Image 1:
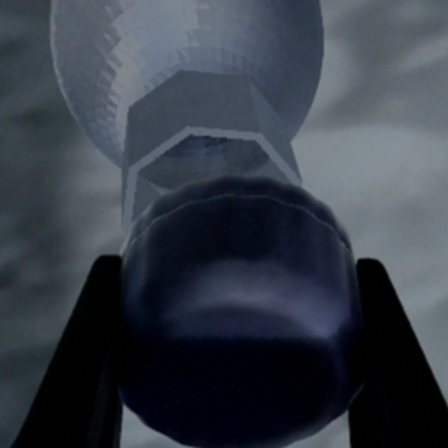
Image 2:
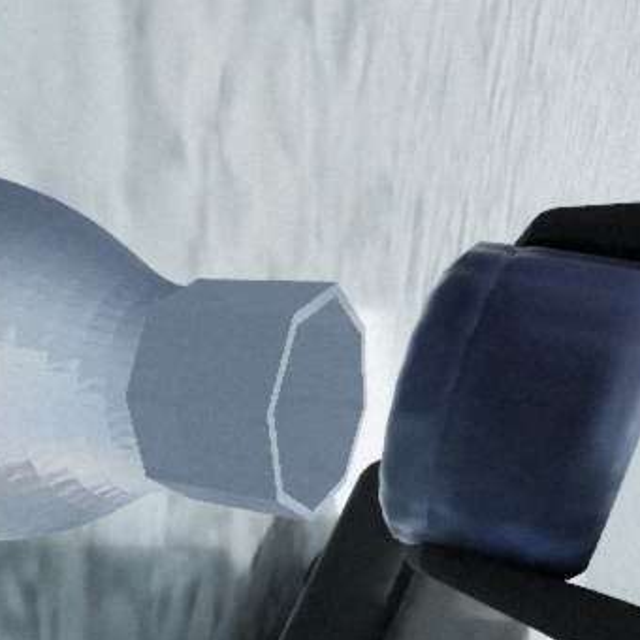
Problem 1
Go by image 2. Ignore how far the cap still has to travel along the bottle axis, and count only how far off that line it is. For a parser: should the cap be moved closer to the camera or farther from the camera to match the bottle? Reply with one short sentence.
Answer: It should be moved closer to the camera.
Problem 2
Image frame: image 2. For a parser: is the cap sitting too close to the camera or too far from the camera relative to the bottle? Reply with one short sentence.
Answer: It is too far from the camera.
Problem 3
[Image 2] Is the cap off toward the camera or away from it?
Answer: away
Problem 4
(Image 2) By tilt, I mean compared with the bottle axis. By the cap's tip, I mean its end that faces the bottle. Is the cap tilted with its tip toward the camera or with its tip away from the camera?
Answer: It's tilted 4° with its tip toward the camera.
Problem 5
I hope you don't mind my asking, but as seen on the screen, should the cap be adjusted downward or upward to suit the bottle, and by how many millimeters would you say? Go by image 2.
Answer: Downward, 2 mm
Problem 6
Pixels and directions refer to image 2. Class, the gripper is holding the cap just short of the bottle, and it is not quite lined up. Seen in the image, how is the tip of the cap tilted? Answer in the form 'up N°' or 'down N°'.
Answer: up 6°
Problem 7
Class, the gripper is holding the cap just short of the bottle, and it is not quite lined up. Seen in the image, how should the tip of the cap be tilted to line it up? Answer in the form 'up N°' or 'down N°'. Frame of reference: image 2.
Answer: down 6°
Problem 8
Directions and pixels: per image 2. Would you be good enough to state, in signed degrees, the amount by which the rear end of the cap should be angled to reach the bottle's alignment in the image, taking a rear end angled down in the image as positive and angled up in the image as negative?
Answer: -6°
